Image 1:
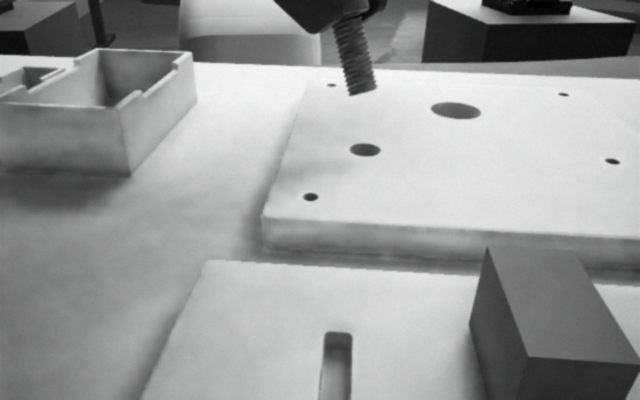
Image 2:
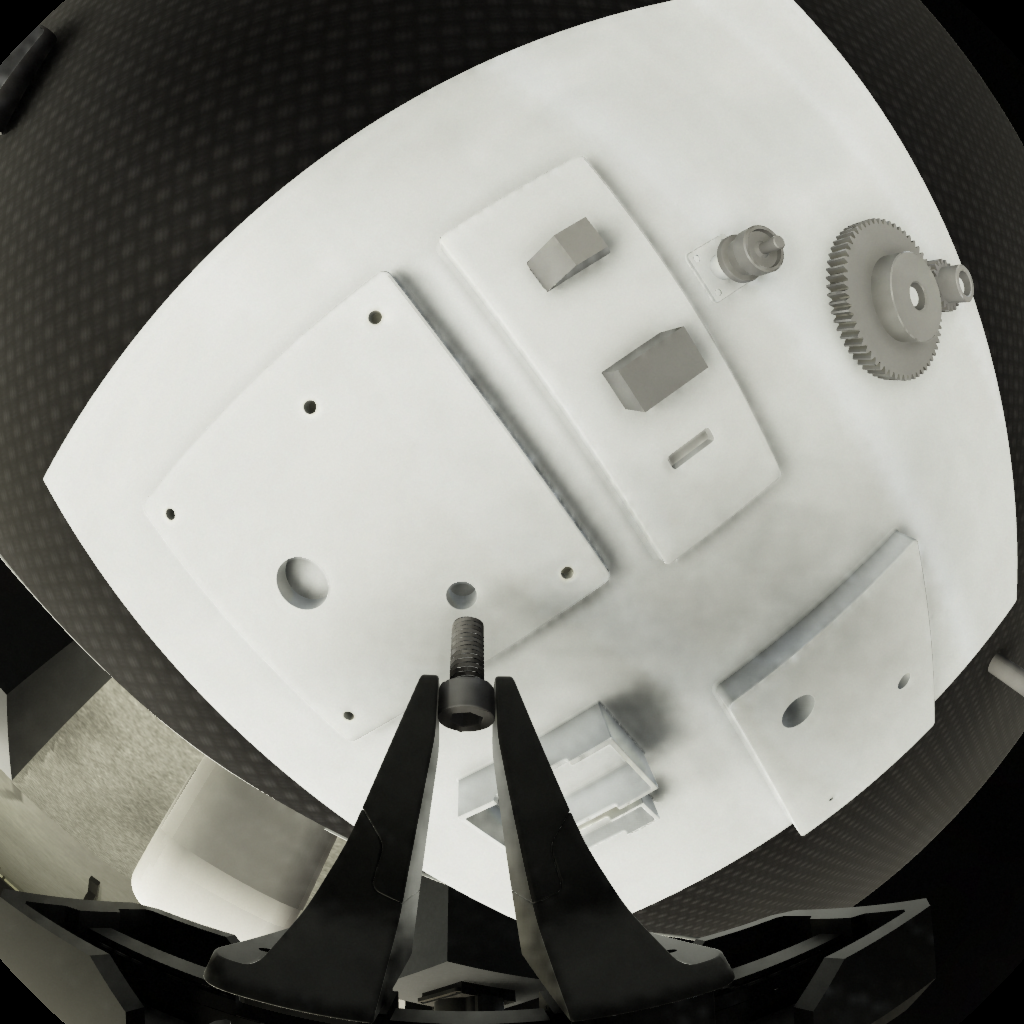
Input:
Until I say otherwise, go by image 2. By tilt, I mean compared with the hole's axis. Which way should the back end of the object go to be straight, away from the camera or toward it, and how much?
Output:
Toward the camera, 22 degrees.
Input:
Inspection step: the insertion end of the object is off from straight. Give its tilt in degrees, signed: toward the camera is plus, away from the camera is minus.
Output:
22°
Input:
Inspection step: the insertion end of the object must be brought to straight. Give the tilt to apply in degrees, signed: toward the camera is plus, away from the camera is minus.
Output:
-22°
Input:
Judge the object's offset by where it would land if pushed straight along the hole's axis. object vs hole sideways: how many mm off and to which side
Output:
2.1 mm, right
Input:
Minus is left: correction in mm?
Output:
-2.1 mm
